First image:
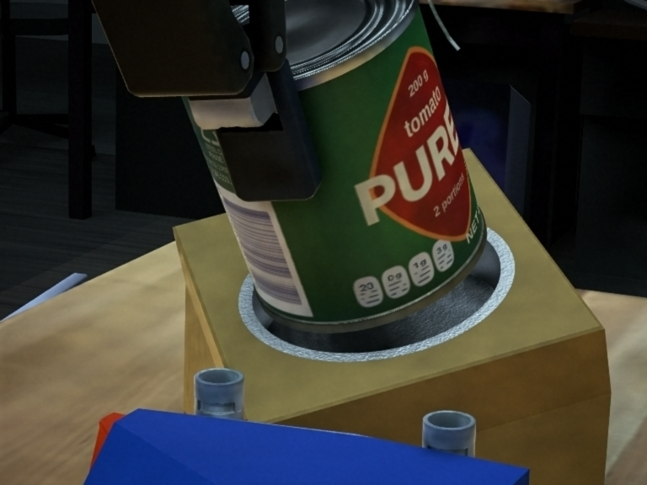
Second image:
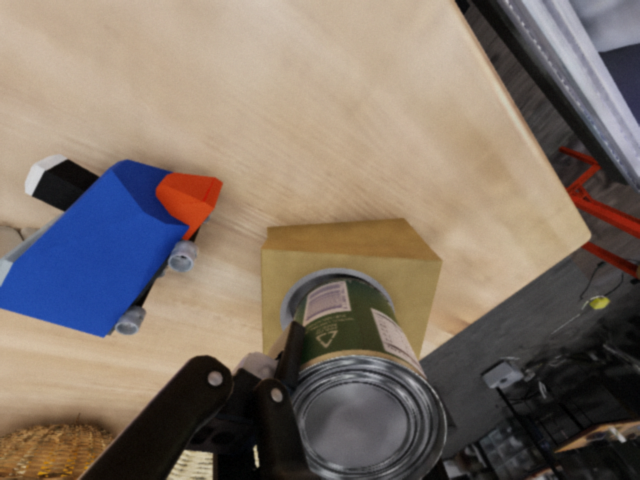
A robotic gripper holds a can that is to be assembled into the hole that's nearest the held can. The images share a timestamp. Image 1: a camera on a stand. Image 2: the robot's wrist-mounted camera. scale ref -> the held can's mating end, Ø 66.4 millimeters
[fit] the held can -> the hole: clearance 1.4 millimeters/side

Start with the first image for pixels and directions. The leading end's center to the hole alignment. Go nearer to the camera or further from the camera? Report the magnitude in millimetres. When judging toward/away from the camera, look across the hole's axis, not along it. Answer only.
4.4 mm nearer

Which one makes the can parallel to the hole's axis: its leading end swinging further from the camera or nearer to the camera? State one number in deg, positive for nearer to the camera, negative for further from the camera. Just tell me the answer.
2

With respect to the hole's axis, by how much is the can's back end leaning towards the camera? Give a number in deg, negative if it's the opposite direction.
2

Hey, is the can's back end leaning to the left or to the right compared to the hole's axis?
Left

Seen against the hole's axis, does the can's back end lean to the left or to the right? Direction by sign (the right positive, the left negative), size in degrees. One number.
-7
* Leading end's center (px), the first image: [370, 258]
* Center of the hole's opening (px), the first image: [375, 280]
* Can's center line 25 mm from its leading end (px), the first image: [345, 184]
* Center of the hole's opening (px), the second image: [336, 319]
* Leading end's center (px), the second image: [343, 325]
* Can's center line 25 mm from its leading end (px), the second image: [346, 348]
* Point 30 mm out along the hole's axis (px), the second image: [338, 353]
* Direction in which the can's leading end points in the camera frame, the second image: [0.03, -0.22, 0.98]
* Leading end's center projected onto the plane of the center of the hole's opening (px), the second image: [343, 320]
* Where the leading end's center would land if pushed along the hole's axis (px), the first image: [372, 272]

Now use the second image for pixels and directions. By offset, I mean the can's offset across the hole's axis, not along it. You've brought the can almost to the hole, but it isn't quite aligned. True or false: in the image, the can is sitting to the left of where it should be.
False
